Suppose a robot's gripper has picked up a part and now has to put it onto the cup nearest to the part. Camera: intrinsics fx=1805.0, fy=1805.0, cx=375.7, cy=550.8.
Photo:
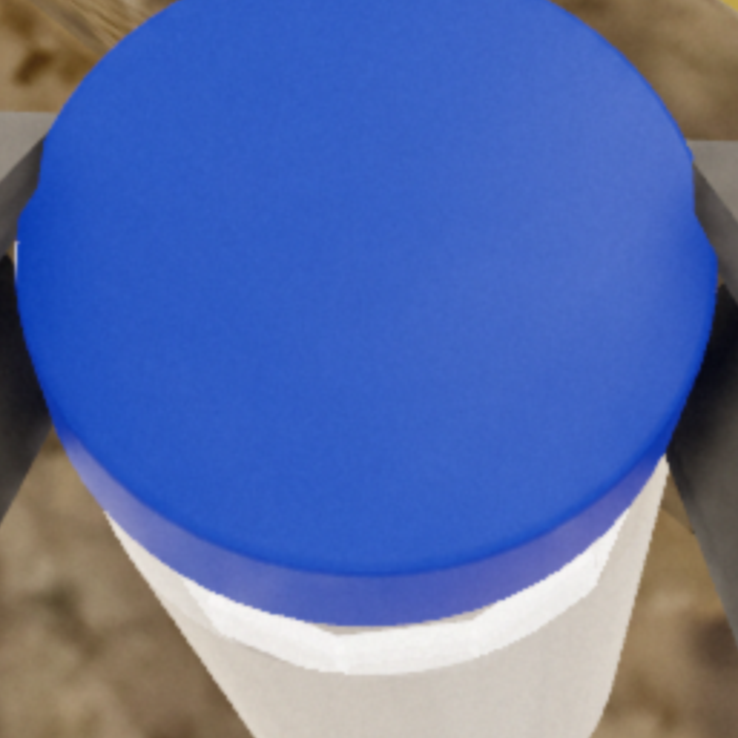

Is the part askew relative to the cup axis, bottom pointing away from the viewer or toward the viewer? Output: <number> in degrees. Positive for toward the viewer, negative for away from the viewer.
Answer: -3.6
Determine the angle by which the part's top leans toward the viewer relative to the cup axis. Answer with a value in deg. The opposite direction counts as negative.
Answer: 3.6
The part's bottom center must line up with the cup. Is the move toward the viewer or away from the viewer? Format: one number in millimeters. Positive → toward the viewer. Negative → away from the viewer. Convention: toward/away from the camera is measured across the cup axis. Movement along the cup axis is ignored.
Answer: 1.7
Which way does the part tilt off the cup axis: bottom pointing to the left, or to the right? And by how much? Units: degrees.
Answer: 5.4° left
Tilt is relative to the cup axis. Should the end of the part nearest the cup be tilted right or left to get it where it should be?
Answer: right
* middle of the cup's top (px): [381, 404]
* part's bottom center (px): [365, 314]
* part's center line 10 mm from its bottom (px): [367, 242]
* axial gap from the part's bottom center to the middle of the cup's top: 10.4 mm
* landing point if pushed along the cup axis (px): [377, 383]
